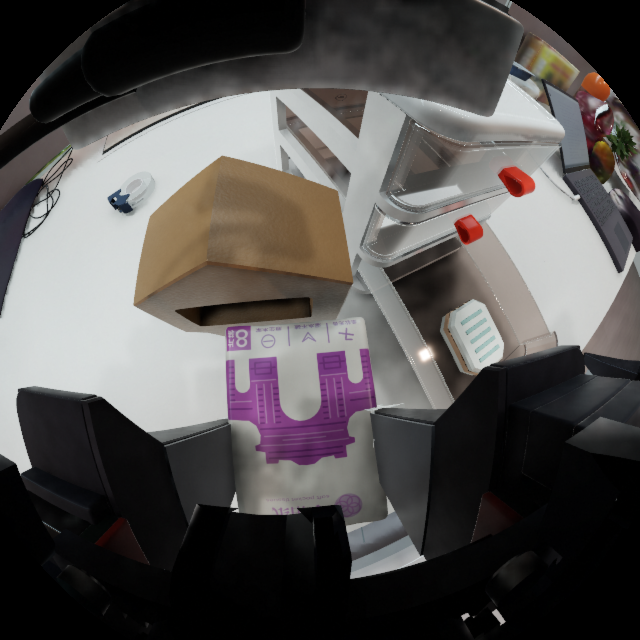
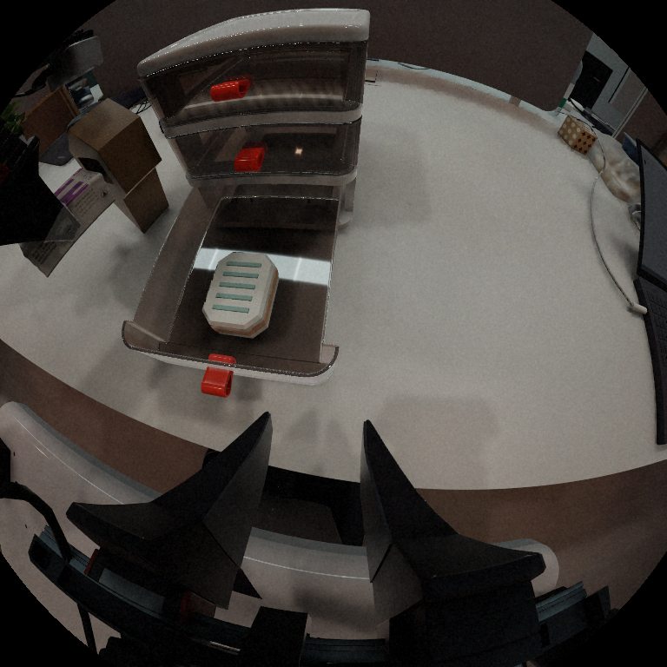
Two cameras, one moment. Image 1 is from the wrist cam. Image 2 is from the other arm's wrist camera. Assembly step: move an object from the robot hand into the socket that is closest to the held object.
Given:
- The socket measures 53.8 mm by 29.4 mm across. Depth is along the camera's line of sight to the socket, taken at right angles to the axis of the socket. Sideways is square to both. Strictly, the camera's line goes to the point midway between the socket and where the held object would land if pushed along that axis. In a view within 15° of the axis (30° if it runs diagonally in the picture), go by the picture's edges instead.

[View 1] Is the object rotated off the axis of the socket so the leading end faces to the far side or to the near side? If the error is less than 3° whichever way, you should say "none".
far side
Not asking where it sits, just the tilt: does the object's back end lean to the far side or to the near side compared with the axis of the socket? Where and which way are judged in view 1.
near side
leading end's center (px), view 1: x=295, y=331
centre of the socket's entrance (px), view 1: x=246, y=313
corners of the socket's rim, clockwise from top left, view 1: x=171, y=309, x=313, y=295, x=311, y=317, x=200, y=326
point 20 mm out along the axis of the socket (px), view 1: x=248, y=363
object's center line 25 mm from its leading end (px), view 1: x=300, y=392
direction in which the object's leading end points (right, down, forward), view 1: [-0.10, -0.94, 0.33]
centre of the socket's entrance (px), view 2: x=94, y=169
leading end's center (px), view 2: x=97, y=182
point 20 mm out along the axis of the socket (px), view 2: x=77, y=187
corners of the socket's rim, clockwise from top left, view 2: x=76, y=156, x=96, y=159, x=115, y=185, x=92, y=178
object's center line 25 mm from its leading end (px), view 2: x=73, y=204
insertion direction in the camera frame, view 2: [0.48, -0.83, 0.29]
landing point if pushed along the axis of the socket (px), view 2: x=104, y=174
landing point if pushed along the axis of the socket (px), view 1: x=294, y=311
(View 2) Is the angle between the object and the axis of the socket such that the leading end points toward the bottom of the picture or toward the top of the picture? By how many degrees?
5° down
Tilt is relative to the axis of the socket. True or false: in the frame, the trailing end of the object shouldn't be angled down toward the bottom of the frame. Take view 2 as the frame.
False
